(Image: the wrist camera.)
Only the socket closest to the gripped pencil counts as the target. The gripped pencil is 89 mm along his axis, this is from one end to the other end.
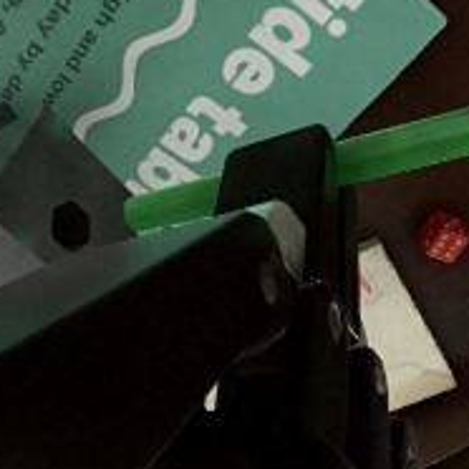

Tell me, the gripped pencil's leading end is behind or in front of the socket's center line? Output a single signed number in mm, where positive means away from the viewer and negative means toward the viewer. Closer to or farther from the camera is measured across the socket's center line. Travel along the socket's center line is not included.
9

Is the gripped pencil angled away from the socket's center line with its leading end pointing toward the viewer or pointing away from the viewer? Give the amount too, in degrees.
Toward, 9°

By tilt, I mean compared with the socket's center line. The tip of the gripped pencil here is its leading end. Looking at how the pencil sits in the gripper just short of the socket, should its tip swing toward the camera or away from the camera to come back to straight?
Its tip should swing 9° away from the camera.

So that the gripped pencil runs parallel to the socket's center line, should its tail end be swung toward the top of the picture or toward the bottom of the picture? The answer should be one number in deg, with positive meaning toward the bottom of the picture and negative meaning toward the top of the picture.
0

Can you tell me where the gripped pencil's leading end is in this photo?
[135, 214]

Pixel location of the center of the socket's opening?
[71, 226]

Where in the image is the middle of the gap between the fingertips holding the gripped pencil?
[293, 168]

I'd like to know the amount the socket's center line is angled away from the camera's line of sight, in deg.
37°

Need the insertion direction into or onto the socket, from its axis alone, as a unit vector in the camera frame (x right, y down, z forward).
[-0.83, 0.22, 0.51]

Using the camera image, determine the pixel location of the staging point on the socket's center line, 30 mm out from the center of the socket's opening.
[158, 204]

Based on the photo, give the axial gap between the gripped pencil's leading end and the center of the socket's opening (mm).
13 mm

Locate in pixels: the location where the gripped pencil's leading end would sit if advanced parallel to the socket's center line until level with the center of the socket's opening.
[99, 223]
